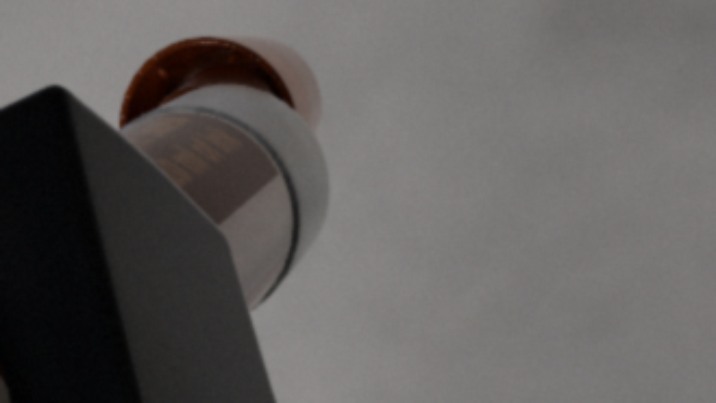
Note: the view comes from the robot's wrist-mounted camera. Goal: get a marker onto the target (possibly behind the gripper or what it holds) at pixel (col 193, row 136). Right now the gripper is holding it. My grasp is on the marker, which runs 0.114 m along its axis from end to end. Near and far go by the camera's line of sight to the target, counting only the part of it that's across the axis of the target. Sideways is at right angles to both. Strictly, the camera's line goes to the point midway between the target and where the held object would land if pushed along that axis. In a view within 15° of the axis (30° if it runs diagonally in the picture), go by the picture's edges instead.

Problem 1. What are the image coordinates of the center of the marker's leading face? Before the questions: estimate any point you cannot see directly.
(231, 184)
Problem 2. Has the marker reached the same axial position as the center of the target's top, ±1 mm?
no
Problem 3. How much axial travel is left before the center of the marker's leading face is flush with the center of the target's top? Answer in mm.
10.0 mm
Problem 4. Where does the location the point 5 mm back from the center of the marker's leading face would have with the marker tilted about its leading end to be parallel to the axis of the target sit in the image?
(218, 192)
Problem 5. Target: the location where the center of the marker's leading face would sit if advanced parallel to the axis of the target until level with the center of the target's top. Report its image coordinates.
(254, 168)
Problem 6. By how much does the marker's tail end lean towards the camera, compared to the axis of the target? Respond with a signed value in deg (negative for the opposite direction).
0.0
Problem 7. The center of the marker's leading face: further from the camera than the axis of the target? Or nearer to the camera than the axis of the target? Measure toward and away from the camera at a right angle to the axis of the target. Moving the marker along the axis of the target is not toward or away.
nearer
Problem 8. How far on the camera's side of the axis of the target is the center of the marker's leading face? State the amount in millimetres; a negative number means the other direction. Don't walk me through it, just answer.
3.5
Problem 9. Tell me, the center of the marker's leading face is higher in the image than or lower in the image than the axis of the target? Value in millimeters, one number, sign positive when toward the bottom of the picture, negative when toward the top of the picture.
5.5
